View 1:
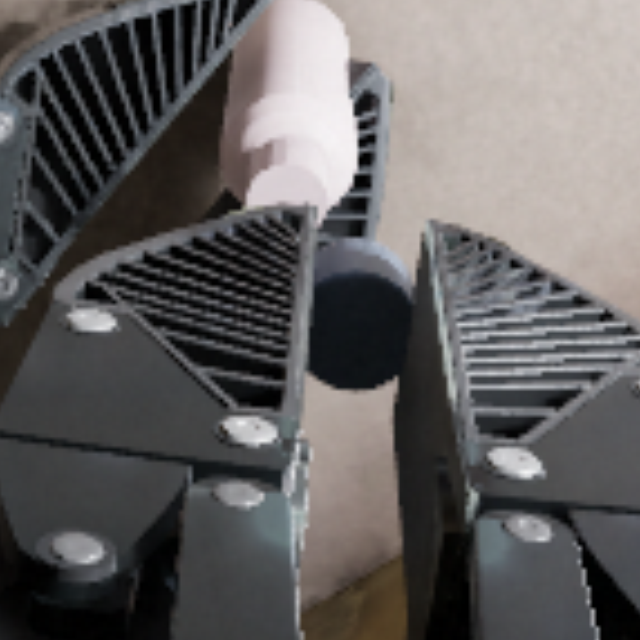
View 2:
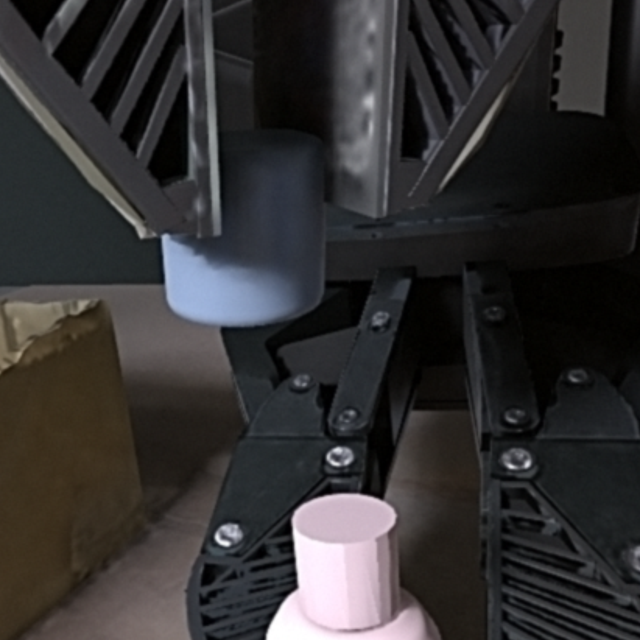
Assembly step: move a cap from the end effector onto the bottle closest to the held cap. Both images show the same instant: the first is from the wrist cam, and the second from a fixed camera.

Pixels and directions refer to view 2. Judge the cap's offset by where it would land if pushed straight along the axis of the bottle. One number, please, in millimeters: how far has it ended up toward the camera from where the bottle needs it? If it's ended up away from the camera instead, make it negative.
+2.8 mm
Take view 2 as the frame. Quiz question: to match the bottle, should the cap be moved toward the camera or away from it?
Away from it
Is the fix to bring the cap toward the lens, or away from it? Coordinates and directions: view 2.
Away from the lens, 2.8 mm.
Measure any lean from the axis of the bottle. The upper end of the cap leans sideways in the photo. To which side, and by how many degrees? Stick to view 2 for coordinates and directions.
Right, 4°
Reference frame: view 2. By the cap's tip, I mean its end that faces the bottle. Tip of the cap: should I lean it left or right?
Right.
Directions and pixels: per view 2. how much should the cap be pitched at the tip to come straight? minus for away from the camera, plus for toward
+6°
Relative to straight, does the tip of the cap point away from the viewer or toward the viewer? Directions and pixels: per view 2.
away
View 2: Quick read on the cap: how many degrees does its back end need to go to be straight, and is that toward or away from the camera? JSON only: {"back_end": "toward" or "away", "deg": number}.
{"back_end": "away", "deg": 6}
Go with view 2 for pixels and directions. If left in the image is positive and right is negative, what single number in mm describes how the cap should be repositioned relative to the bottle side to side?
-8.3 mm
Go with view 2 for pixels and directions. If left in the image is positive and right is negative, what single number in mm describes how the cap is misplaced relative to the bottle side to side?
+8.3 mm
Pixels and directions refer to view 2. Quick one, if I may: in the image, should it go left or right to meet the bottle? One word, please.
right
